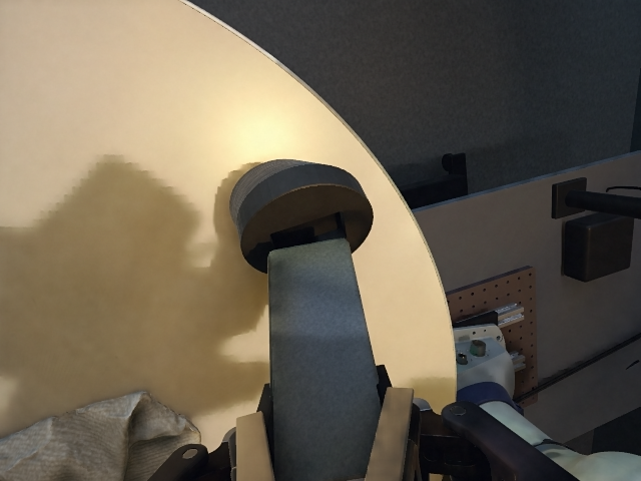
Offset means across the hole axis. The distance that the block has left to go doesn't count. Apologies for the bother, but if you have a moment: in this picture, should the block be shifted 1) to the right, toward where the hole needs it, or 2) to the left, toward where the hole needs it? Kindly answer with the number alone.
1
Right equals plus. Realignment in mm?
4 mm
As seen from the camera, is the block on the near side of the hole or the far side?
near
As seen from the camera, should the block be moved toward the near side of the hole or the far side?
far
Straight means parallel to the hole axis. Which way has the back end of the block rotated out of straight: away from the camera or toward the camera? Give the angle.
Toward the camera, 7°
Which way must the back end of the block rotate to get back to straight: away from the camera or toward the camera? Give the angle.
Away from the camera, 7°
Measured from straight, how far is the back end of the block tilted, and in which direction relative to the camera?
7°, toward the camera
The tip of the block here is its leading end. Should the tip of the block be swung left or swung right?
It should be swung left.
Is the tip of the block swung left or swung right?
It's swung right.
